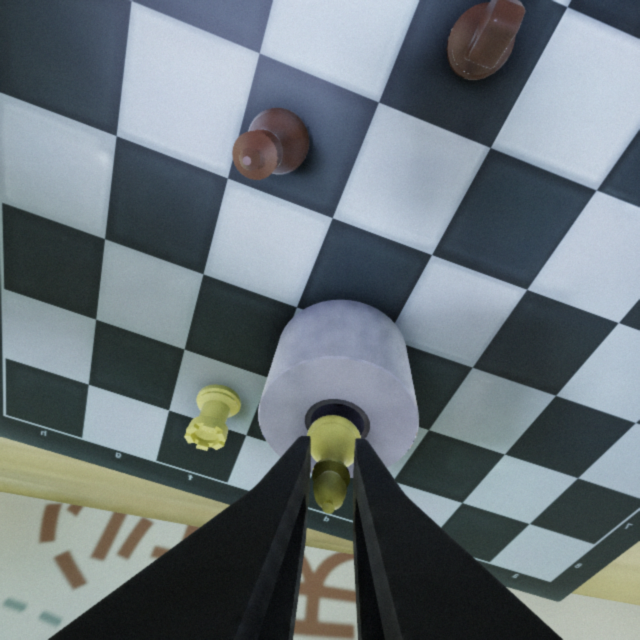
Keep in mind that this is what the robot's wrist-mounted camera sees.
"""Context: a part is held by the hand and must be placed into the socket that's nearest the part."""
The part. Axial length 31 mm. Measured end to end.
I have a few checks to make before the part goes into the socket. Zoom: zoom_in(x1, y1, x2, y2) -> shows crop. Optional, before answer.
zoom_in(220, 360, 460, 600)
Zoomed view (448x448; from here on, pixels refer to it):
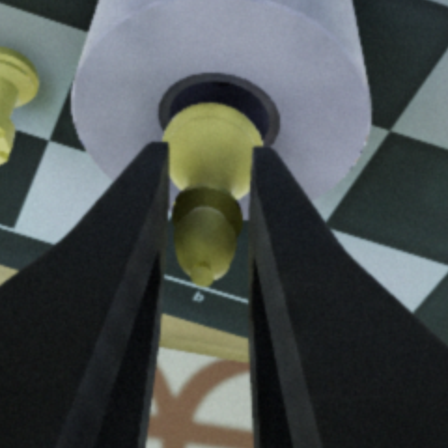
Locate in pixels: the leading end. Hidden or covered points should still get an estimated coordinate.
(213, 147)
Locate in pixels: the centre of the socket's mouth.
(218, 119)
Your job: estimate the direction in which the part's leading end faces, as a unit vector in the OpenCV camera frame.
[0.05, -0.20, 0.98]
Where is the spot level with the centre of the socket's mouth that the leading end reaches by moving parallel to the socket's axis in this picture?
(215, 118)
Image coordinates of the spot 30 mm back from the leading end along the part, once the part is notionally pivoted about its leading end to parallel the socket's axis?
(201, 317)
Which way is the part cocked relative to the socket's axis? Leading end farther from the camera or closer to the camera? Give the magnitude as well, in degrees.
Farther, 18°
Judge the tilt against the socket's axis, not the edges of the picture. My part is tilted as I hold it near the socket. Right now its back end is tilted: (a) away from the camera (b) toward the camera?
b
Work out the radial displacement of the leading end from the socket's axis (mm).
0.7 mm
